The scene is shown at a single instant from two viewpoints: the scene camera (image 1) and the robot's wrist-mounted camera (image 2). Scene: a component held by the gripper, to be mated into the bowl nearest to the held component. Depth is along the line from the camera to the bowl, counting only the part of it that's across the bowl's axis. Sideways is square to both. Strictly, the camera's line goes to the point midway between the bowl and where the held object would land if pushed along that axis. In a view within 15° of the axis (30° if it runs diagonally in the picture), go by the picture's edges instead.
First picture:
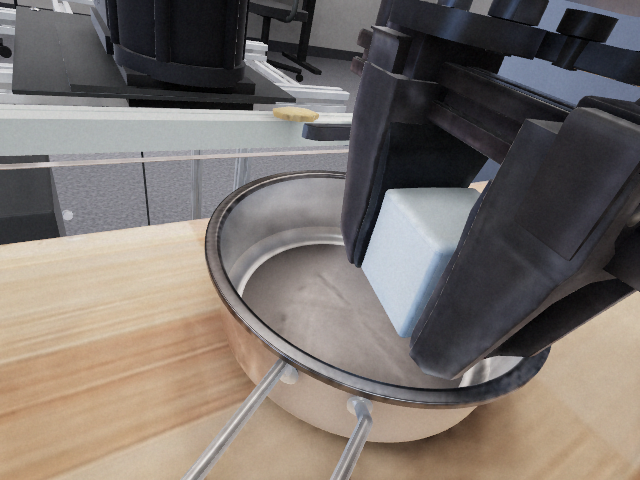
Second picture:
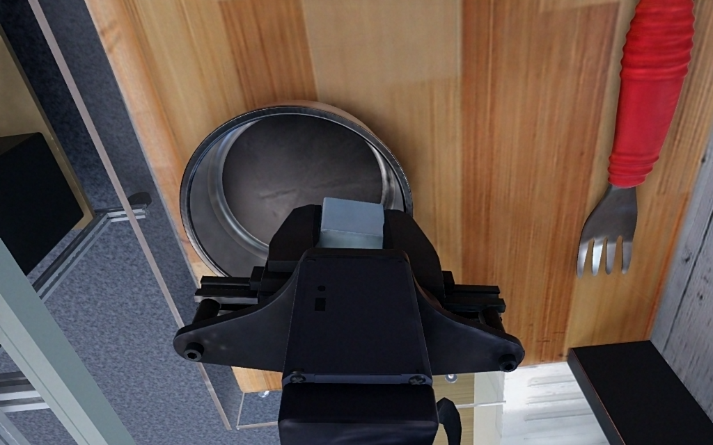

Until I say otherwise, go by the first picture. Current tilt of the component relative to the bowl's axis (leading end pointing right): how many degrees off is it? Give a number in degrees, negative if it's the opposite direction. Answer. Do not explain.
2

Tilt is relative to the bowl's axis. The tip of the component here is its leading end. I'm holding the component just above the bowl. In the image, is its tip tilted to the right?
Yes

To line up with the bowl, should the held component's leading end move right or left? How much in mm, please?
15.0 mm left

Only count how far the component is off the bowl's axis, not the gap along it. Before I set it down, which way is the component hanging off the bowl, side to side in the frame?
Right

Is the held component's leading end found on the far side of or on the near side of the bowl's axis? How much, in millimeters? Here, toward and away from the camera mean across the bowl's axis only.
15.4 mm to the near side

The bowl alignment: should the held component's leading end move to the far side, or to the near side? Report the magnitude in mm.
15.4 mm to the far side

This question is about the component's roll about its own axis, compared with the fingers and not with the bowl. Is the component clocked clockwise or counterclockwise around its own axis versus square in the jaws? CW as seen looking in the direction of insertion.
Clockwise
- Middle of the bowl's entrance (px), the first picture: (379, 246)
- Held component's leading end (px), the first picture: (423, 294)
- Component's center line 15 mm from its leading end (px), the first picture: (445, 245)
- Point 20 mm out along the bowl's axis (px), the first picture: (402, 184)
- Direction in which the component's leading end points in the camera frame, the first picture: [-0.17, 0.80, 0.57]
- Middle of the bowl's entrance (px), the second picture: (297, 219)
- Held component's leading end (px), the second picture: (349, 225)
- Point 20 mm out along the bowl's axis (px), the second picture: (292, 247)
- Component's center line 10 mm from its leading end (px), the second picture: (349, 239)
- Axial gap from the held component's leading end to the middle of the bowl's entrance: 2.1 mm
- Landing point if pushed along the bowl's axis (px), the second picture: (349, 222)
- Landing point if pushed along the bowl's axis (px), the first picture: (420, 301)
